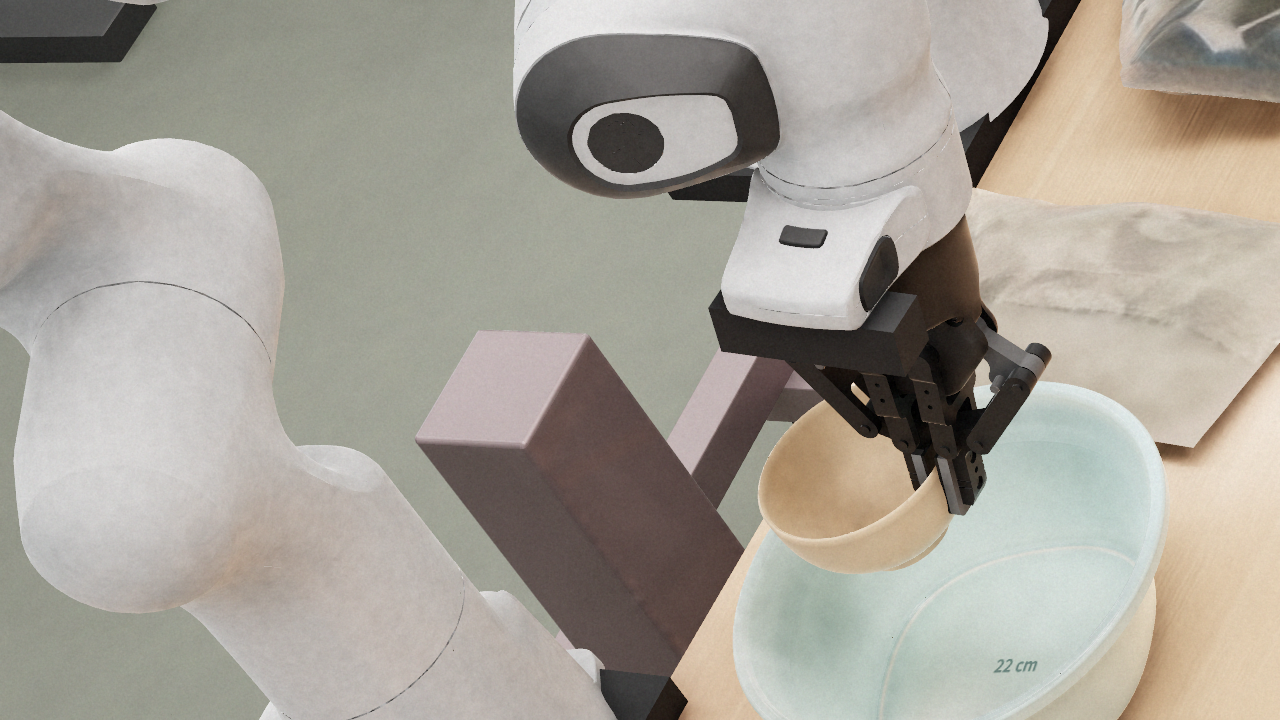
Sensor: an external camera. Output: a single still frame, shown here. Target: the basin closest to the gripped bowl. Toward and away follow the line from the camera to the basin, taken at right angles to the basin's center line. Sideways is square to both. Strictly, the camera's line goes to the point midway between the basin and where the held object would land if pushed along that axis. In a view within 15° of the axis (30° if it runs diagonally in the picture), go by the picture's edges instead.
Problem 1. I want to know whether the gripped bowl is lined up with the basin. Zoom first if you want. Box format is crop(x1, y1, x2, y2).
crop(570, 10, 1280, 720)
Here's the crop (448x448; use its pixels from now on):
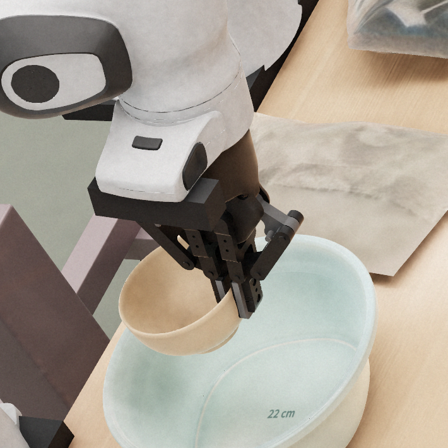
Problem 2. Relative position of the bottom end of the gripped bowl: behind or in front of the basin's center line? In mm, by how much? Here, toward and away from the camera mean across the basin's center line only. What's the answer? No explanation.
Behind, 11.6 mm
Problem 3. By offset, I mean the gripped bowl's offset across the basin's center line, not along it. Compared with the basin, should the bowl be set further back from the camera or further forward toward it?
Further forward
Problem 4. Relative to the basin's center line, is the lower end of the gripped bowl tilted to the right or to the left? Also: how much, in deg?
0 degrees
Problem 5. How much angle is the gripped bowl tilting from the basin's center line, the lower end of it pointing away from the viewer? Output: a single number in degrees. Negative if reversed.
-1
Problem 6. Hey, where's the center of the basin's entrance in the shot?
(235, 347)
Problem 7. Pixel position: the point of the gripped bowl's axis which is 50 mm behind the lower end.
(180, 285)
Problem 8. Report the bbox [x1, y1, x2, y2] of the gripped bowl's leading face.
[181, 304, 240, 354]
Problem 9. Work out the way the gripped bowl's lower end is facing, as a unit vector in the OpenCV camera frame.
[0.47, 0.66, 0.59]
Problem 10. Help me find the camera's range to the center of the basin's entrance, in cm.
234.8 cm
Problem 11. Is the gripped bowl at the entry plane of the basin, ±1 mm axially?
No
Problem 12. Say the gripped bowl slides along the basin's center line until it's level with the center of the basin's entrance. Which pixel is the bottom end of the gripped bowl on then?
(221, 344)
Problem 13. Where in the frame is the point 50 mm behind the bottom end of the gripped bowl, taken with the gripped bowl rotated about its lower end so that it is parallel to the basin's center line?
(180, 285)
